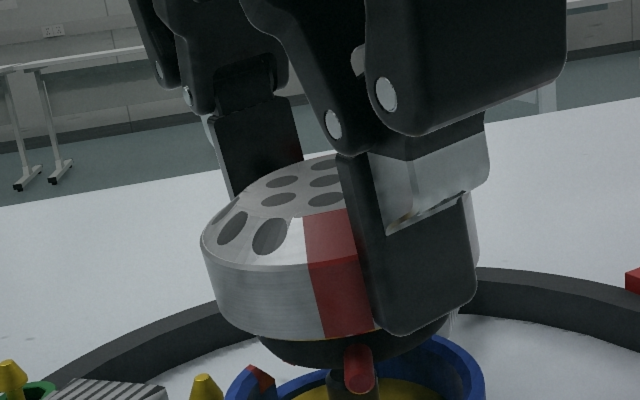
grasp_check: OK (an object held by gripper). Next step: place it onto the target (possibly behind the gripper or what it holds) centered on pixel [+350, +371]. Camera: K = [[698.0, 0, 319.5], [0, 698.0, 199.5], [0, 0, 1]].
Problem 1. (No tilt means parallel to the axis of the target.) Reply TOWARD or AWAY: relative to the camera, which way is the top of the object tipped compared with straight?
TOWARD
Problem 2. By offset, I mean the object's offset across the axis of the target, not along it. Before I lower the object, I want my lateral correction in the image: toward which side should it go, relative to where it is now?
The left.
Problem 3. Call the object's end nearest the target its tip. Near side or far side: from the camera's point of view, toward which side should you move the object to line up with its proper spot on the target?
Near side
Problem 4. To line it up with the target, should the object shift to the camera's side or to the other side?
the camera's side
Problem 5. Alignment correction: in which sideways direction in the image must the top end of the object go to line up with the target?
Right
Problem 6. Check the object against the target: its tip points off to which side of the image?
Right
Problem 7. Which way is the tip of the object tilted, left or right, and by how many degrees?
Right, 4.7 degrees
